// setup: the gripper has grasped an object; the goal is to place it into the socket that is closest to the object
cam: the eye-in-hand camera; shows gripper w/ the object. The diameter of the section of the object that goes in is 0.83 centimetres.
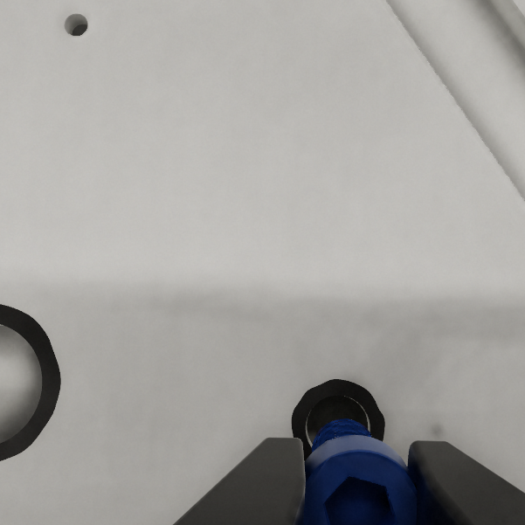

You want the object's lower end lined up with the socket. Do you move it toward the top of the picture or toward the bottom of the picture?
up
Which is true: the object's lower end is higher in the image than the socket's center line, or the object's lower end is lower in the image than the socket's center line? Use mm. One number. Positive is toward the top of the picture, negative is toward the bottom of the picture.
-3
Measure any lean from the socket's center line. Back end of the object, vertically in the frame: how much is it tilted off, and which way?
10°, down
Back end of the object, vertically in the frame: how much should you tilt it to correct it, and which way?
10°, up
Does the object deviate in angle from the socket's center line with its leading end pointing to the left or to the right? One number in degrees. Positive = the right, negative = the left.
-3
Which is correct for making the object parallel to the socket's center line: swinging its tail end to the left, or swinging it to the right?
left
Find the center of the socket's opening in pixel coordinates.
(337, 428)
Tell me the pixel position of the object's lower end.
(343, 448)
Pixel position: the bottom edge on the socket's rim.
(337, 461)
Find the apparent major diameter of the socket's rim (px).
66
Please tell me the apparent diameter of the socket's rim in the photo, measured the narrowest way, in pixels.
64
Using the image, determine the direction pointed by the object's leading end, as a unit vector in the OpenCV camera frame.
[-0.06, -0.03, 1.00]
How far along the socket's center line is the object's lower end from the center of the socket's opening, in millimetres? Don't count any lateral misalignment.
Hard to tell when looking along the axis: about 0 to 7 mm. A side view would settle it.
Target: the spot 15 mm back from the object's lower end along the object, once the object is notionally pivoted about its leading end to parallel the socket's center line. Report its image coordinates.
(344, 454)
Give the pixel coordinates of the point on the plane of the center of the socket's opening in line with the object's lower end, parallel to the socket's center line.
(342, 447)
